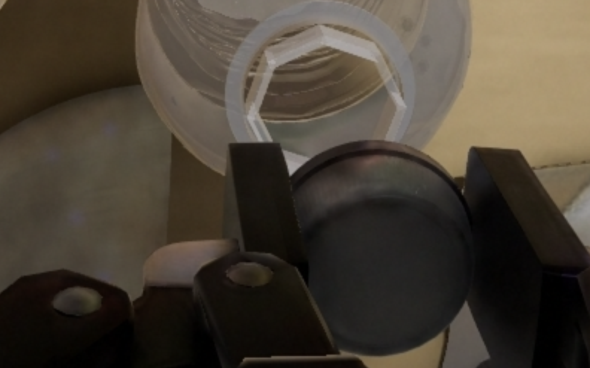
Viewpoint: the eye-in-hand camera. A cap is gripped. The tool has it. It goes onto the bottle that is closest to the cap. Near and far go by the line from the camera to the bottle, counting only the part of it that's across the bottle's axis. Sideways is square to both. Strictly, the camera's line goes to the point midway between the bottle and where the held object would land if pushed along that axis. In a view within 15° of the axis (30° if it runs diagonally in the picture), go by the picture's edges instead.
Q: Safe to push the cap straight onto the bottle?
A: Not yet. Swing the cap's rear end 4.2 degrees toward the camera, pivoting on its leading end. Shift the cap 14 mm toward the camera. Then slide it straight on.
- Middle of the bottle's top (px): [326, 112]
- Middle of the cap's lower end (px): [367, 236]
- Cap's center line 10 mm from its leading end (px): [379, 271]
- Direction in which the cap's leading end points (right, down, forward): [-0.01, -0.31, 0.95]

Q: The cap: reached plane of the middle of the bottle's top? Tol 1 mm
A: No
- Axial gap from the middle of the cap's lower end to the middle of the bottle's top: 17 mm
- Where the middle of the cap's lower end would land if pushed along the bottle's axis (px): [351, 190]
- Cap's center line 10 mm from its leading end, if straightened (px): [378, 266]
